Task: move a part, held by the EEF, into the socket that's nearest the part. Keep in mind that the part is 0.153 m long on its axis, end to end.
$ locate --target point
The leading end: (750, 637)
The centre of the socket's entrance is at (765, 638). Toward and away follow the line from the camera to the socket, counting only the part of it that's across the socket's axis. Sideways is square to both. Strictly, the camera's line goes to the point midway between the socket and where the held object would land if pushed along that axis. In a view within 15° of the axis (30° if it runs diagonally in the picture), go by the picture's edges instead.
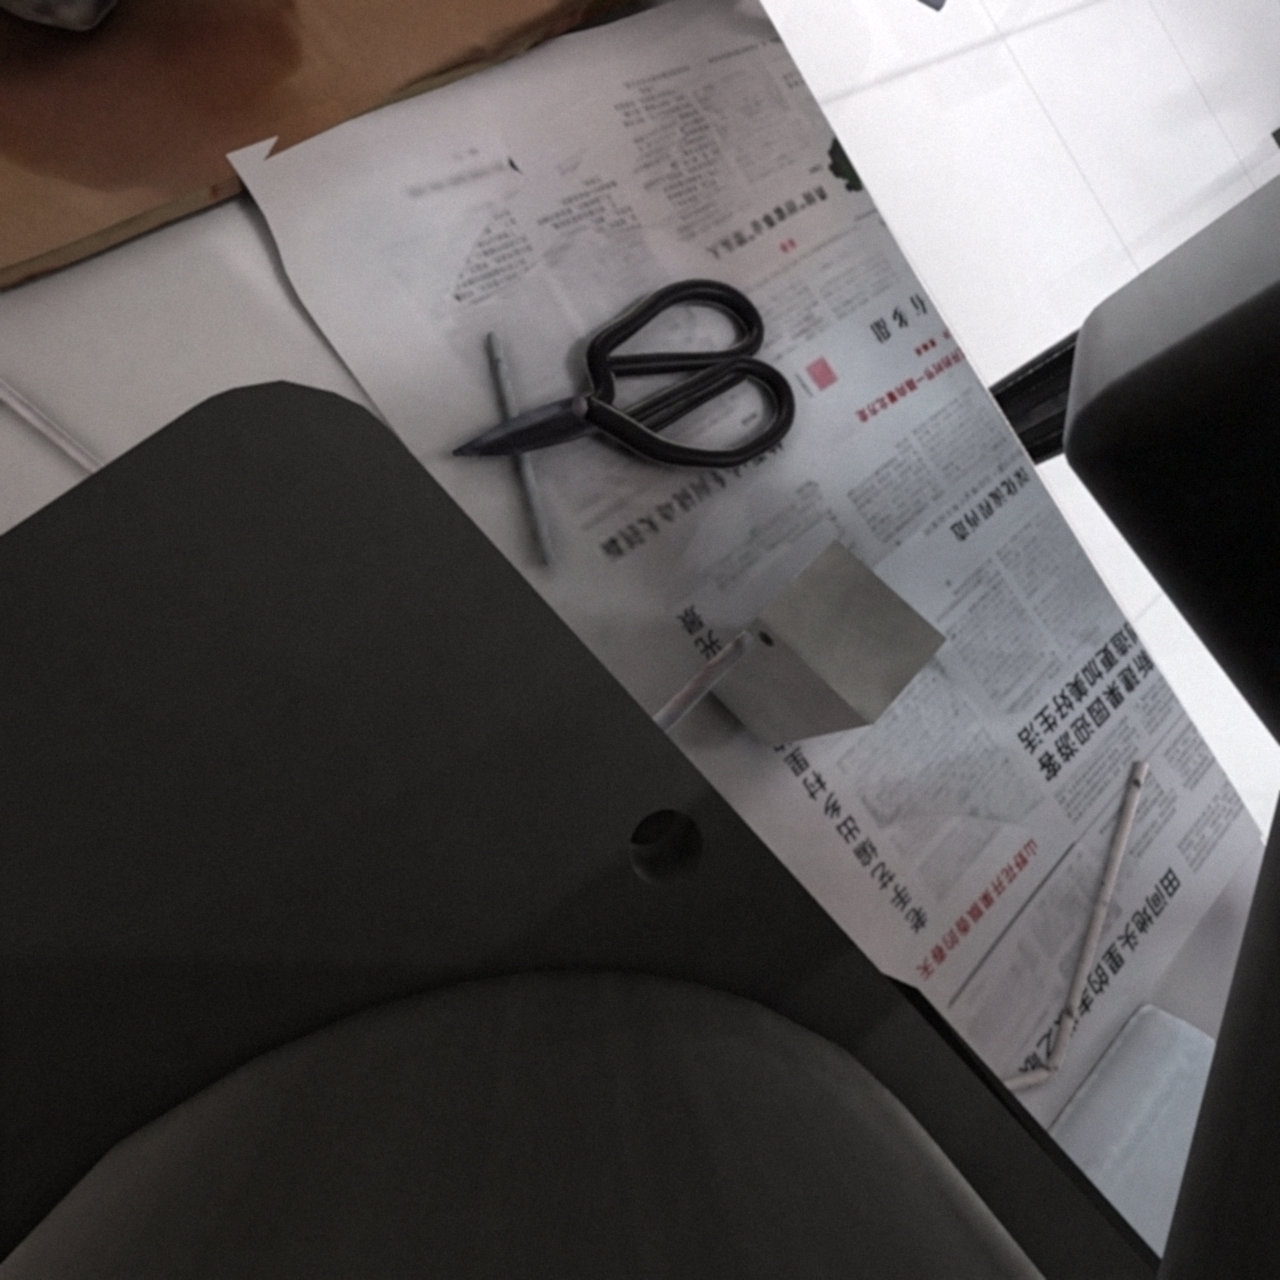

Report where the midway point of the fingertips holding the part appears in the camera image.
(543, 834)
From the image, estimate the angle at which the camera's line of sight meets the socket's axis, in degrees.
65
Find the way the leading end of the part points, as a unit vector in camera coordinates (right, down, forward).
[0.72, -0.67, 0.16]
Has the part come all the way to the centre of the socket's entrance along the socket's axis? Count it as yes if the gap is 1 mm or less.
no
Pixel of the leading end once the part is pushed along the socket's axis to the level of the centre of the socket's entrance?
(763, 623)
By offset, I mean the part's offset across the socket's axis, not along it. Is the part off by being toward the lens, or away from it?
Toward the lens, 6 mm.
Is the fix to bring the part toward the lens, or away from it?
Away from the lens, 6 mm.
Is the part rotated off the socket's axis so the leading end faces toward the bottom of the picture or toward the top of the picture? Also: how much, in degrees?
0°
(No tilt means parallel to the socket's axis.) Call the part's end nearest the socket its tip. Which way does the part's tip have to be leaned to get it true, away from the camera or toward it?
Away
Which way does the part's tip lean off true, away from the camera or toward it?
Toward
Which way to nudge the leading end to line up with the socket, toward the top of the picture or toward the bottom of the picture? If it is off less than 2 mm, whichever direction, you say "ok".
down
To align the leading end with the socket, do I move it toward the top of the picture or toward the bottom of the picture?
down
